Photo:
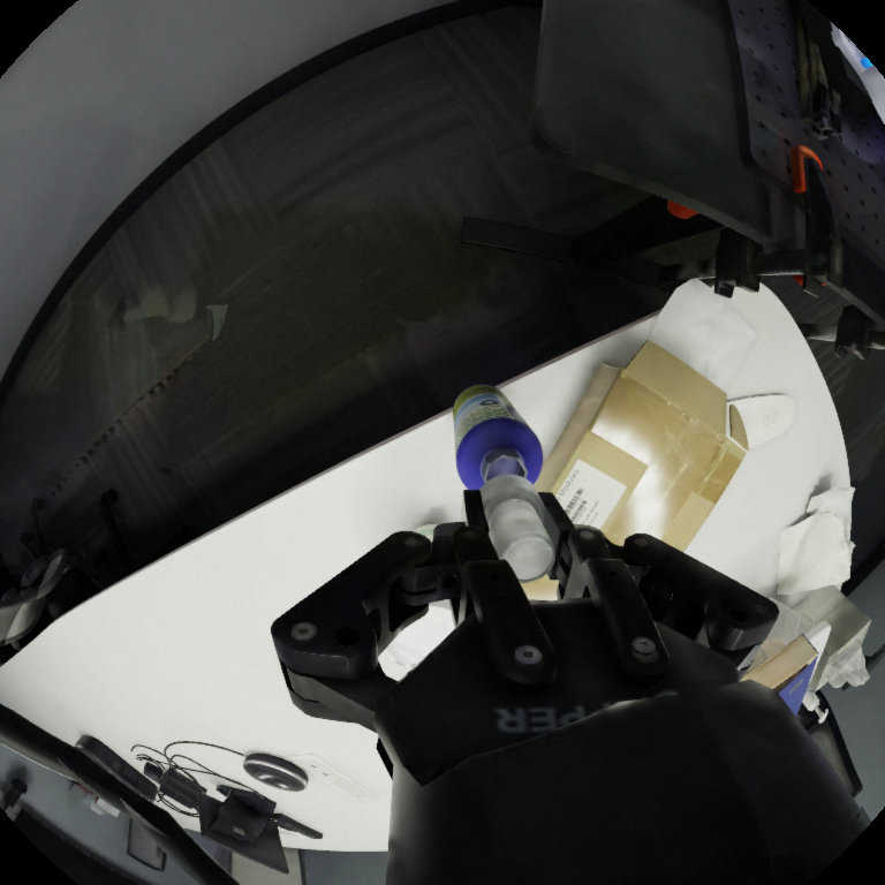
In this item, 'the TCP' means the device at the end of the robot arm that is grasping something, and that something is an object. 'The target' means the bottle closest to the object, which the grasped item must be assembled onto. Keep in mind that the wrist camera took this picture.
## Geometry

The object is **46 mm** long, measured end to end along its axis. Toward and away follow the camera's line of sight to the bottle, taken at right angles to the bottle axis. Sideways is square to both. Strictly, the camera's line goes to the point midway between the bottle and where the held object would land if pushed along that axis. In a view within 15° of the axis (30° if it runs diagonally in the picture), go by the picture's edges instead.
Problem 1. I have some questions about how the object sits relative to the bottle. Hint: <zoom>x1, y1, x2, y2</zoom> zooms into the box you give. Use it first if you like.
<zoom>390, 430, 570, 610</zoom>
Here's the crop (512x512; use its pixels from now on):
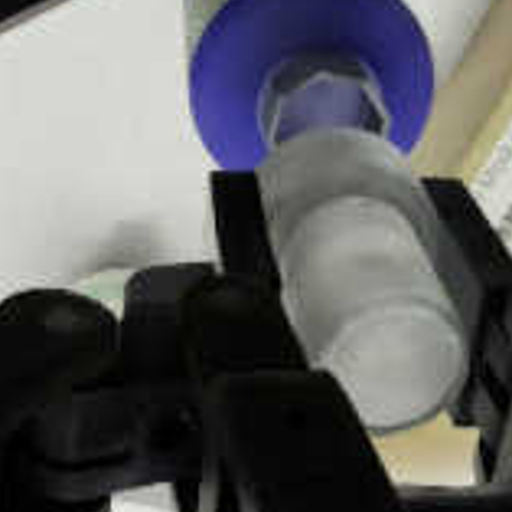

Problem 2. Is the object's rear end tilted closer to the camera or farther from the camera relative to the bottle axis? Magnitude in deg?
Closer, 2 degrees

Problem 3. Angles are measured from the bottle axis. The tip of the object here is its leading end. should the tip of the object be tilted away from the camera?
no

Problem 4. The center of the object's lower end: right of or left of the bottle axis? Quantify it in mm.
Left, 4.4 mm

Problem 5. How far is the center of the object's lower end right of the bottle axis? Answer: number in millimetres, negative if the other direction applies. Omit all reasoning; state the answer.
-4.4

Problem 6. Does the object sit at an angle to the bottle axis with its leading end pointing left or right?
Left

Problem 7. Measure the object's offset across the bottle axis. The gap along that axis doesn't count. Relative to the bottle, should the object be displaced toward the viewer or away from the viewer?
Away from the viewer
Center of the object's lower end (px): (331, 215)
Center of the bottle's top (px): (329, 132)
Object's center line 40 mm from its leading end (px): (385, 346)
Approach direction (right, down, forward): [0.00, -0.30, 0.96]
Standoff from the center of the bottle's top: 35.3 mm
